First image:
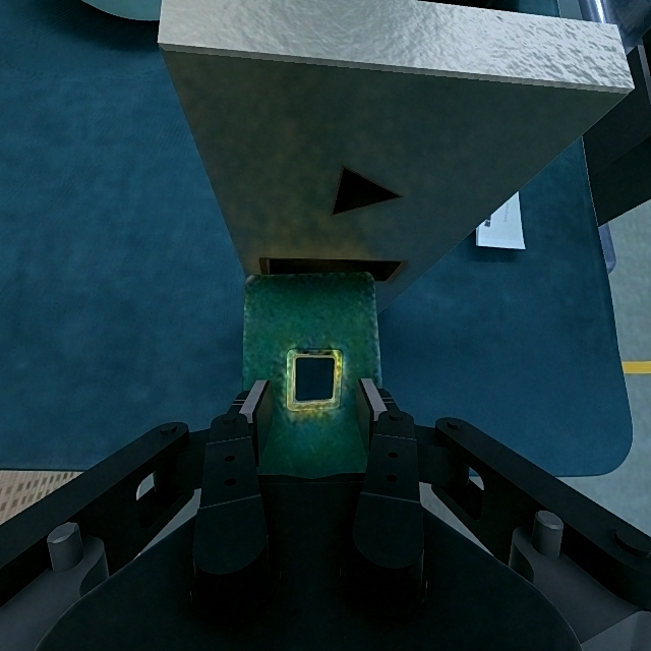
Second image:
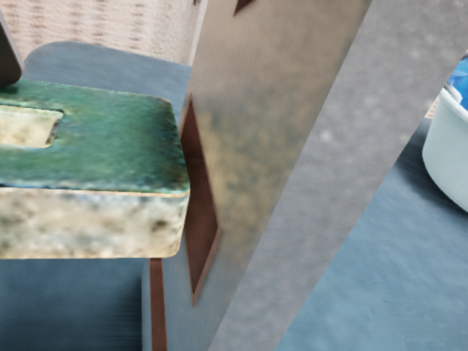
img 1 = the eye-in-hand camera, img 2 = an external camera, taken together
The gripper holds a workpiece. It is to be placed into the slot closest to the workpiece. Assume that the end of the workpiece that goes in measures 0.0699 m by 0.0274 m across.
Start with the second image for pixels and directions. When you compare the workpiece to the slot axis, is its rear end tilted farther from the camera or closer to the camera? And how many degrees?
farther, 1 deg
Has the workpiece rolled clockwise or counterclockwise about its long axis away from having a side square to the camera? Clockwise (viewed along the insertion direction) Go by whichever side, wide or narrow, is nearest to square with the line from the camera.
clockwise
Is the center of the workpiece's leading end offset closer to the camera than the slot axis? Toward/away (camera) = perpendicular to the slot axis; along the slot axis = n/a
no
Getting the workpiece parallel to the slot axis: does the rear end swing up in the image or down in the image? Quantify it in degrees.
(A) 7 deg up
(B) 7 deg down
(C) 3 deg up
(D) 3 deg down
C
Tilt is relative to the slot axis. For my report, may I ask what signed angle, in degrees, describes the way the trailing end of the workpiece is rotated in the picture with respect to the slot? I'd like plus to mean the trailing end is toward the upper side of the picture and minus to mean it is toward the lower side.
-3°
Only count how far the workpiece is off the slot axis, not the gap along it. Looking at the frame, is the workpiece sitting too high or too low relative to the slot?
Too high
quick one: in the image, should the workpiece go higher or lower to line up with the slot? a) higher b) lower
b
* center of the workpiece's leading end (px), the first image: [310, 279]
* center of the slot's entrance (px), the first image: [331, 271]
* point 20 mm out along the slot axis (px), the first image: [333, 304]
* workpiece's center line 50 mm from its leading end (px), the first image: [312, 367]
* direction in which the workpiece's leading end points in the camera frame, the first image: [-0.03, -0.99, 0.16]
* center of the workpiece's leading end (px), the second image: [176, 167]
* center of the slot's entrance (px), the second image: [191, 184]
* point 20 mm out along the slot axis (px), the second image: [134, 178]
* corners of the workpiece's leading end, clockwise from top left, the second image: [173, 99], [193, 189], [179, 256], [164, 154]
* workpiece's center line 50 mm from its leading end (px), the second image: [31, 157]
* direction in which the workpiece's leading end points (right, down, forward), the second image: [0.95, 0.07, 0.30]
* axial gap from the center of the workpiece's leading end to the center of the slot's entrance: 4 mm
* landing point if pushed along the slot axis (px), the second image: [187, 169]
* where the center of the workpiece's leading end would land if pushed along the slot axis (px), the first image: [310, 272]
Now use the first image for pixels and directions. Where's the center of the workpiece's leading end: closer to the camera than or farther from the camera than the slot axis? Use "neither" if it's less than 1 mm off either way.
farther
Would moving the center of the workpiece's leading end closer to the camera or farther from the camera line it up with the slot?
closer
